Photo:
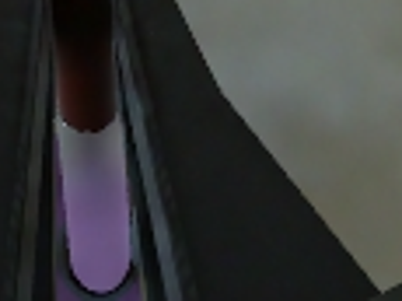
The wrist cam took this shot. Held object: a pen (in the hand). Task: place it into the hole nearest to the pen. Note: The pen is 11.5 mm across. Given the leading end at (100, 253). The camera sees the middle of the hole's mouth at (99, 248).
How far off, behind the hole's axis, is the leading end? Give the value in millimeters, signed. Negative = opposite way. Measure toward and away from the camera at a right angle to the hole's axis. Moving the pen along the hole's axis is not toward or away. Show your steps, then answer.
Leading end at (100, 253), hole at (99, 248)
Gap along the axis ≈ 3.4 mm
Pushed straight in, it lands at (101, 267)
Its miss has a component of 19.2 px toward the viewer
Scale that way ≈ 6.27 px/mm
Offset = 19.2 / 6.27 = 3.1 mm
Final answer: -3.1
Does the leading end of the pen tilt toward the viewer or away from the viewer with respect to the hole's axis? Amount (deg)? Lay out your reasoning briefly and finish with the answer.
If it were straight, the pen would be seen about 33° from end-on
It's seen about 27° from end-on
Its back end leans 33 - 27 = 6° toward the viewer, so its leading end points away from the viewer
Final answer: 6° away
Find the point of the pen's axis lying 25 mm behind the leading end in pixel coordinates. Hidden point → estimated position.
(93, 162)
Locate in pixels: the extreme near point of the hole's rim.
(103, 296)
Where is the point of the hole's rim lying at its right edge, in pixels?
(136, 242)
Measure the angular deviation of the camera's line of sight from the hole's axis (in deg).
33
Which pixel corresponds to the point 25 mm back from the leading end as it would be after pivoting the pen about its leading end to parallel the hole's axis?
(90, 147)
